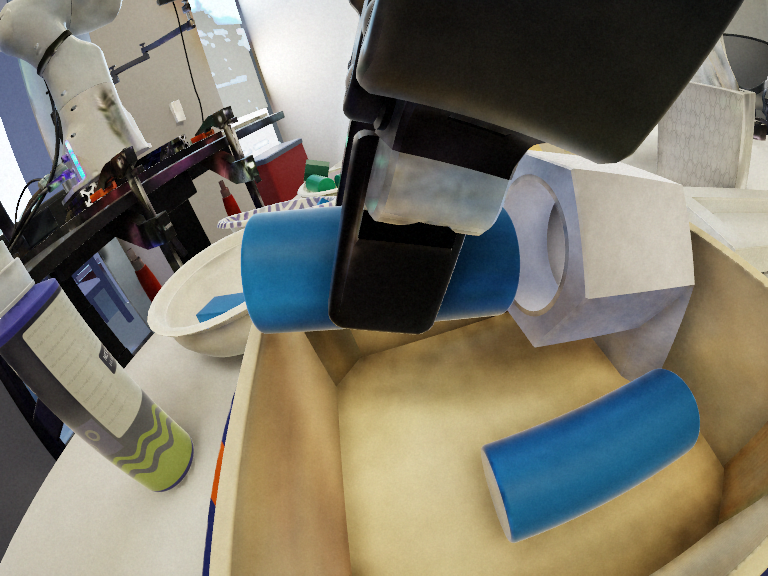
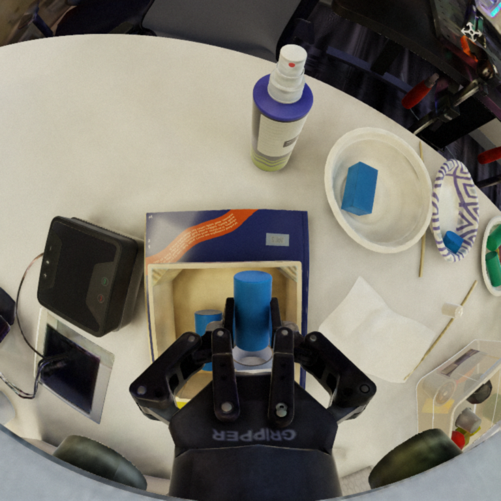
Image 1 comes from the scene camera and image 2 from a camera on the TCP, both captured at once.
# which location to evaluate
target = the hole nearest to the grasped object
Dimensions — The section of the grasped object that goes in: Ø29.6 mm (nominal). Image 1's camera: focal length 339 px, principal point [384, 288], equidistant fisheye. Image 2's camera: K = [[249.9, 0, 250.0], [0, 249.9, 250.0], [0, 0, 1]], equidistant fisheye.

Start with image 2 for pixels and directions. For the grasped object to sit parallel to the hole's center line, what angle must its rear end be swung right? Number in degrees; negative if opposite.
-0.6
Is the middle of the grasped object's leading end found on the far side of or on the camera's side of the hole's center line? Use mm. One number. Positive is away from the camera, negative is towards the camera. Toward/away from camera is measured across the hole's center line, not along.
3.5
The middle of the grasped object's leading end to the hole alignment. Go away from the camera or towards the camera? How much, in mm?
towards, 3.5 mm
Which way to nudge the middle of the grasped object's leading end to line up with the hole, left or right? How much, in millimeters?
left, 0.2 mm
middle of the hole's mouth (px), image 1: [527, 245]
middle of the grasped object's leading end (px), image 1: [495, 258]
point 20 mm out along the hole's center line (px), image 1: [456, 248]
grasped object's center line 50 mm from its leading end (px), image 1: [298, 271]
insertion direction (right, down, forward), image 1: [0.99, -0.07, 0.10]
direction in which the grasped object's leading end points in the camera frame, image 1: [0.99, -0.07, 0.08]
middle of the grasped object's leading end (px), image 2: [251, 342]
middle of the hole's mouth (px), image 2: [251, 352]
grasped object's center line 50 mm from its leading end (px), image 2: [252, 288]
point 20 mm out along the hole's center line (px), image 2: [251, 333]
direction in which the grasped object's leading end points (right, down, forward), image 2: [-0.01, 0.97, 0.22]
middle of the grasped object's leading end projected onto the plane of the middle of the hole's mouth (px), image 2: [251, 350]
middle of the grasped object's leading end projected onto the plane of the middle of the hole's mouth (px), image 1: [524, 256]
